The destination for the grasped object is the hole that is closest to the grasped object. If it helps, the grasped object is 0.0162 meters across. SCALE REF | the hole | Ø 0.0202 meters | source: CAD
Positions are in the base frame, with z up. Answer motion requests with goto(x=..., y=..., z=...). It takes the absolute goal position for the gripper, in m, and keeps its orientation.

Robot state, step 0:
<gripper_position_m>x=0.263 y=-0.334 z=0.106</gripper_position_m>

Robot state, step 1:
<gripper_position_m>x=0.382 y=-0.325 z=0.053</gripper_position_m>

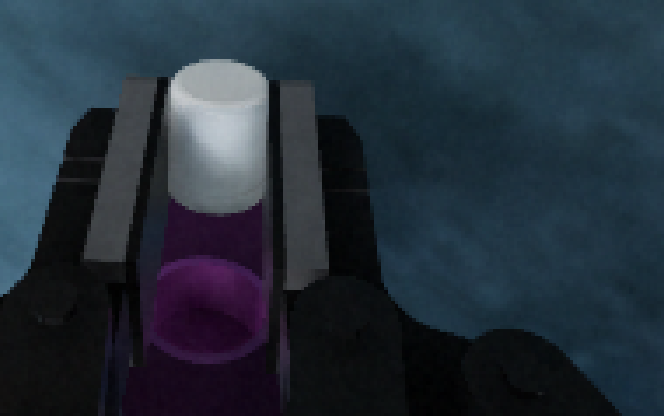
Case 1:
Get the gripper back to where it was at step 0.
goto(x=0.263, y=-0.334, z=0.106)

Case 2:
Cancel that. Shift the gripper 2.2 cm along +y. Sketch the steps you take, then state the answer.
Now at x=0.382 y=-0.325 z=0.053
Move by x=0.000 y=0.022 z=0.000
x: 0.382 + 0.000 = 0.382
y: -0.325 + 0.022 = -0.303
z: 0.053 + 0.000 = 0.053
=> goto(x=0.382, y=-0.303, z=0.053)
